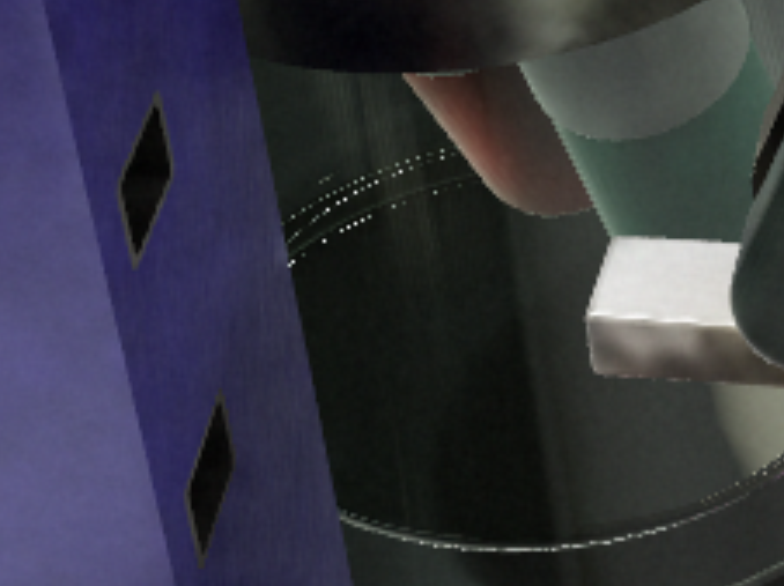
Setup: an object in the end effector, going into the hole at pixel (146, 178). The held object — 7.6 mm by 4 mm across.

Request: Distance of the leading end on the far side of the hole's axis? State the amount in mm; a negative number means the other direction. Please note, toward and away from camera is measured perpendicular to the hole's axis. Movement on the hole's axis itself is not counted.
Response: 6.5
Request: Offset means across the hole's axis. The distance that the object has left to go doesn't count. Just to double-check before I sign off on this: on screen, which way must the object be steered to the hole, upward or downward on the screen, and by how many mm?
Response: Upward, 6.8 mm
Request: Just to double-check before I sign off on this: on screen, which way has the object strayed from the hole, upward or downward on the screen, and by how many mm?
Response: Downward, 6.8 mm
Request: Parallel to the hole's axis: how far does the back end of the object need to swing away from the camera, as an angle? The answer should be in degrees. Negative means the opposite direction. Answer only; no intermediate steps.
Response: 4
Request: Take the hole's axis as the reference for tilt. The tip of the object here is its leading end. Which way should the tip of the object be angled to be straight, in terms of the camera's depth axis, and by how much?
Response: Toward the camera, 4°
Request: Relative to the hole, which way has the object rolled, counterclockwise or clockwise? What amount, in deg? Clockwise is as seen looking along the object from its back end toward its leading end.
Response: 0°
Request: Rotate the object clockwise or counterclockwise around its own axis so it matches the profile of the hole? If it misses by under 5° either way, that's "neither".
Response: neither
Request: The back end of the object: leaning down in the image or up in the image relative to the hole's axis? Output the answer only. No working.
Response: Down
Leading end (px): (600, 303)
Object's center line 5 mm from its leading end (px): (695, 310)
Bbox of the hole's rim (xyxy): [120, 100, 171, 259]
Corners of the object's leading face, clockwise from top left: (609, 231), (617, 292), (590, 377), (582, 316)
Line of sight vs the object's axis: 78°
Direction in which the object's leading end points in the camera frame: [-0.92, 0.02, 0.40]
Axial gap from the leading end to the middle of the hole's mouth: 23.2 mm
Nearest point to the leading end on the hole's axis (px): (575, 173)
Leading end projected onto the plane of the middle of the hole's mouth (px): (182, 302)
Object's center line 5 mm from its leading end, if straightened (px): (695, 303)
